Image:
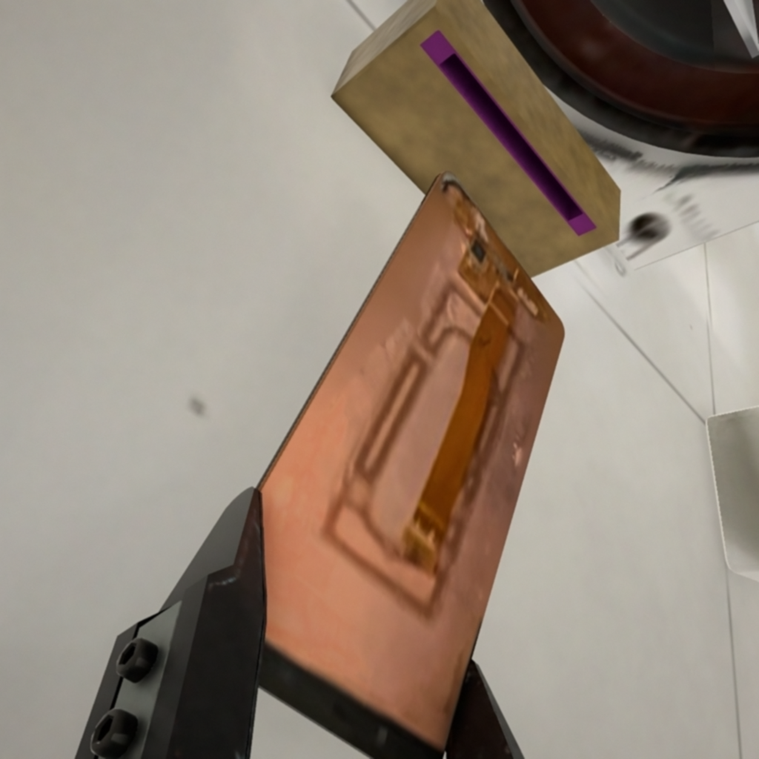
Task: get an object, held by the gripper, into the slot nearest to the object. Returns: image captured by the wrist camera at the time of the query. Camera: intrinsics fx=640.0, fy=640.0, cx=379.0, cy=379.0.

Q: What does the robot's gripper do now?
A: Tilt the object's rear end 8.3° to the right and 4.7° further from the camera, pivoting on its leading end. Shift the object 3.5 mm to the left and 14.6 mm nearer to the camera. Then guide it straight in.
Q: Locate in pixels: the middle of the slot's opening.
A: (516,144)
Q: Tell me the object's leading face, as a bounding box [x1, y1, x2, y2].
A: [444, 169, 564, 326]
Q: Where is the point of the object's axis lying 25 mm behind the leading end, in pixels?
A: (488,303)
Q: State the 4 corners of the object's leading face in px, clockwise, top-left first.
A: (444,173), (452,169), (564,324), (557,326)
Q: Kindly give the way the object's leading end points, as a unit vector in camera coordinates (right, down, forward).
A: [0.37, -0.73, 0.58]
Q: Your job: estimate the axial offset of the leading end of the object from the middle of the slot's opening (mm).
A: 37.7
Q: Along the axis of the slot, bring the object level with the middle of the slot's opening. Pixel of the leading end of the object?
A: (520,180)
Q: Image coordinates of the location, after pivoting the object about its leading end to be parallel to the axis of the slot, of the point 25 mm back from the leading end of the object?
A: (499,310)
